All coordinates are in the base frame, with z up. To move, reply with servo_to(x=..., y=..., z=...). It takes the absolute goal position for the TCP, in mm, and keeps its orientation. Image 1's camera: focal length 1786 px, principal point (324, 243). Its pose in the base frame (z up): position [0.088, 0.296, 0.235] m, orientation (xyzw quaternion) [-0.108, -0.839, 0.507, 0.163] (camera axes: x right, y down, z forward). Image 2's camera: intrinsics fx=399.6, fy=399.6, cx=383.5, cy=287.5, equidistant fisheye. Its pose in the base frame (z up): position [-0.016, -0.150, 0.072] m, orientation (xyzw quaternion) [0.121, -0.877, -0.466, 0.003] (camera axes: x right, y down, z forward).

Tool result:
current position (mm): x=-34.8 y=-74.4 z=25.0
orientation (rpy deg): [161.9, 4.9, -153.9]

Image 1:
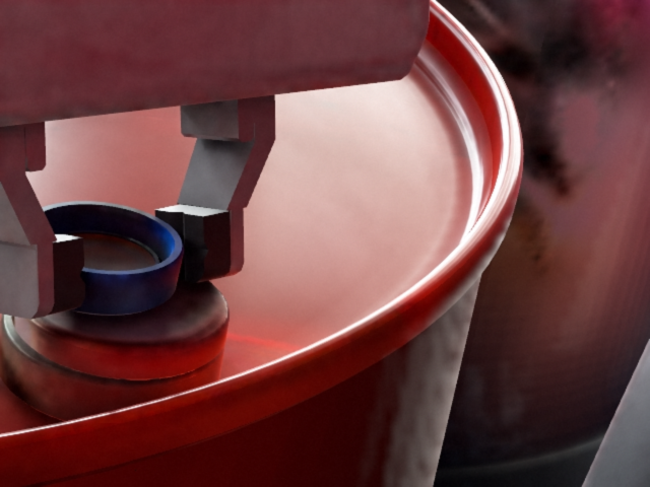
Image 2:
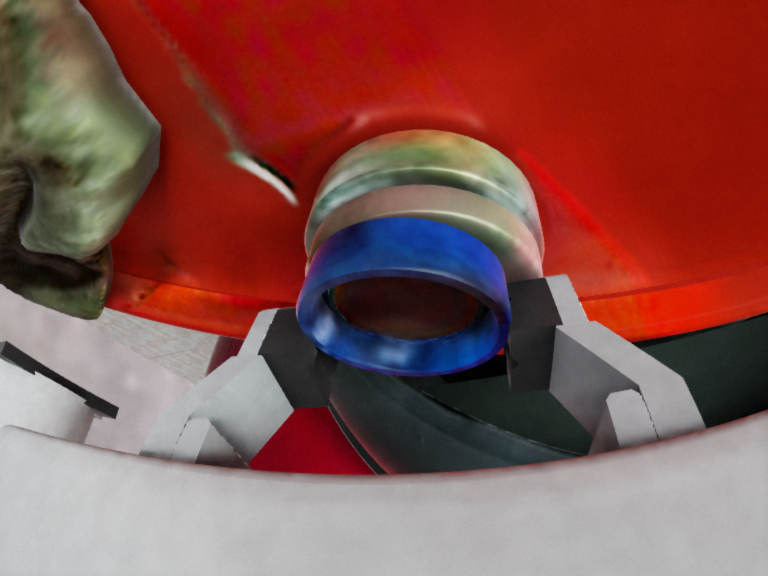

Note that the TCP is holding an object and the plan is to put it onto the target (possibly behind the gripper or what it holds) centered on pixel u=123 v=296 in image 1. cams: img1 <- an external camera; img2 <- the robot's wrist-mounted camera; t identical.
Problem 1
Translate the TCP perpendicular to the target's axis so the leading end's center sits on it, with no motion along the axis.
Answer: servo_to(x=-40.2, y=-67.7, z=25.0)
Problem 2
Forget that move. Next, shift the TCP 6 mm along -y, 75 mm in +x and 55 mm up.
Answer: servo_to(x=40.2, y=-80.4, z=80.0)
